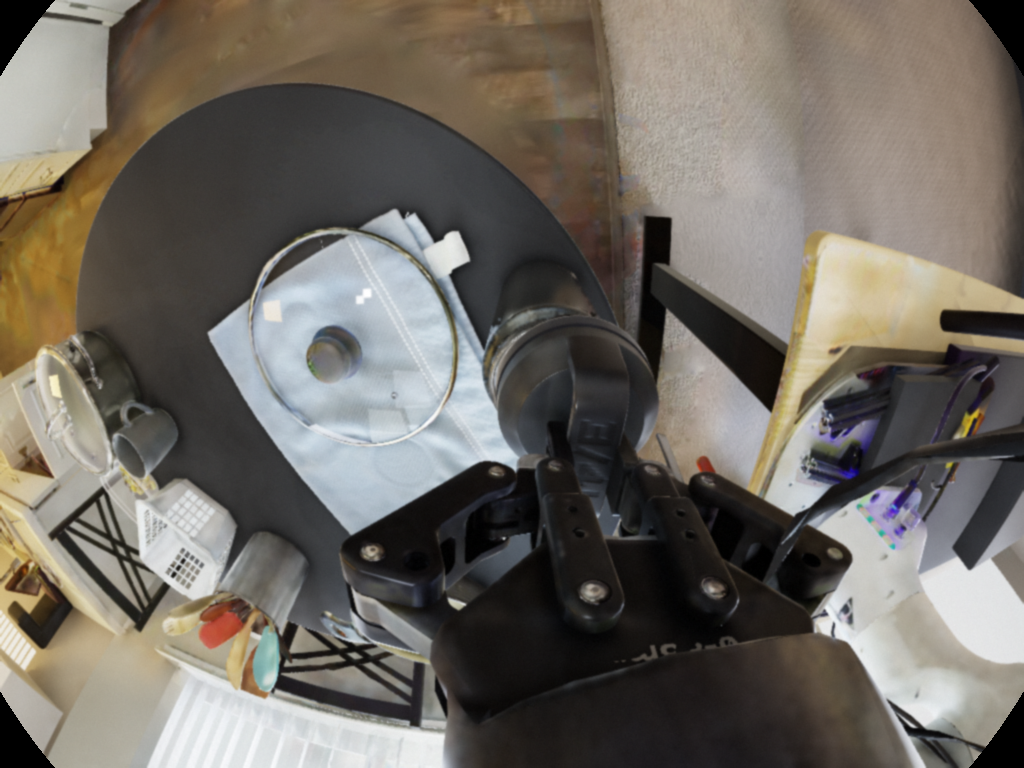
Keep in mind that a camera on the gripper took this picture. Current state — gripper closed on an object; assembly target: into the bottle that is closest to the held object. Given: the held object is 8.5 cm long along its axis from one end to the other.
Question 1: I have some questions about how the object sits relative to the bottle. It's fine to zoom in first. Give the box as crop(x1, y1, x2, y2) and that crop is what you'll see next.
crop(420, 250, 760, 590)
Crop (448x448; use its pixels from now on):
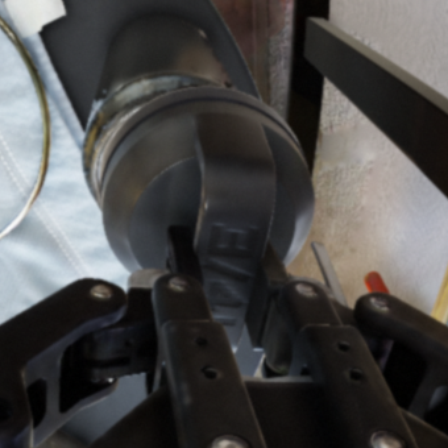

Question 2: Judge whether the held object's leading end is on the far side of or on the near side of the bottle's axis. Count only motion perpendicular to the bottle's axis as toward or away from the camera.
near side

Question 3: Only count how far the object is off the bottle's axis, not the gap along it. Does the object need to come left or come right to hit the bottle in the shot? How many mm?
Left, 11.8 mm

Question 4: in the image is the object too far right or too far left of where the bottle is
too far right
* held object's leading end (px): [199, 160]
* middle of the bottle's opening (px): [174, 178]
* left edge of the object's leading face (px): [120, 173]
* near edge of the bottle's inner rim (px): [161, 104]
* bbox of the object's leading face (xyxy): [119, 84, 278, 228]
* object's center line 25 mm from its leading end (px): [204, 189]
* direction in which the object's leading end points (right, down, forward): [0.05, -0.45, 0.89]
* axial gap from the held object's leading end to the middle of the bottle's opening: 7.4 mm
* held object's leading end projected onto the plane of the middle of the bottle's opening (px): [197, 153]
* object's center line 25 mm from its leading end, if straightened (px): [205, 188]
